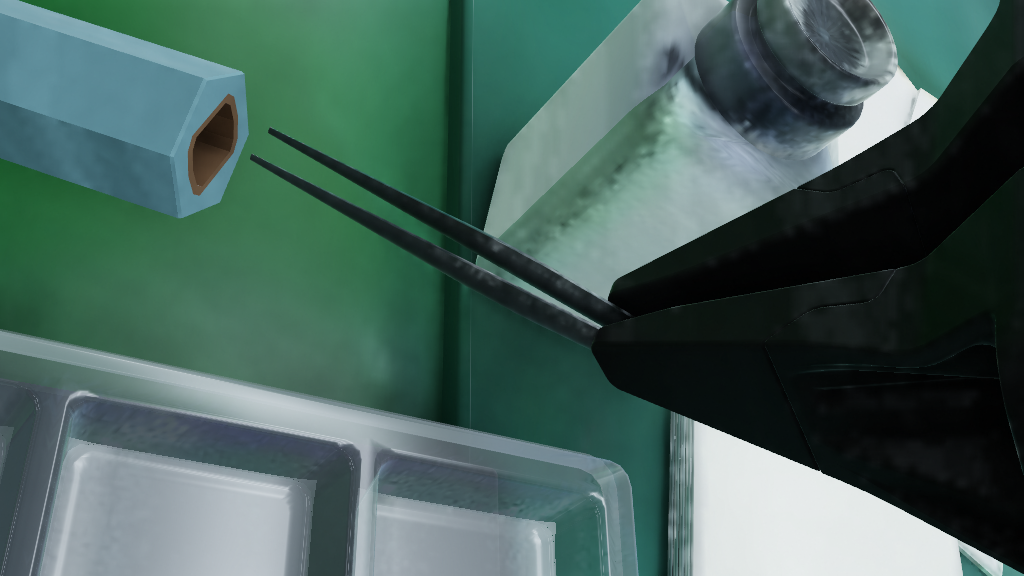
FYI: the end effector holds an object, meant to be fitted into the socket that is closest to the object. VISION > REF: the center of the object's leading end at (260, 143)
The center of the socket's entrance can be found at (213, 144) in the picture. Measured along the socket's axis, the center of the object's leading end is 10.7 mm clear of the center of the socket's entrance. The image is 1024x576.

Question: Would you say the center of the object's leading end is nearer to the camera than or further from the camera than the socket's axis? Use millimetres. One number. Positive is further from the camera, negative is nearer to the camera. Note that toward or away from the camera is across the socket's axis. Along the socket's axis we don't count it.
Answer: -7.6
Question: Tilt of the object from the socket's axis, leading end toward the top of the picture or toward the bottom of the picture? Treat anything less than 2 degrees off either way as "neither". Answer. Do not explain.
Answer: Up
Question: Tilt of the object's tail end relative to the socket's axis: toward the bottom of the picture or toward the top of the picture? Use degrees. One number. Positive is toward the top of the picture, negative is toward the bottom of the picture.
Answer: -10
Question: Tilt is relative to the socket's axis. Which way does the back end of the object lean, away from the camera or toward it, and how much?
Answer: Away from the camera, 11 degrees.
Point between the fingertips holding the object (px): (610, 342)
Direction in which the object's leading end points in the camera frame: [-0.88, -0.47, -0.08]
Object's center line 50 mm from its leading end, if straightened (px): (553, 238)
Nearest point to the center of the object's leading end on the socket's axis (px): (271, 163)
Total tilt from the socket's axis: 15 degrees
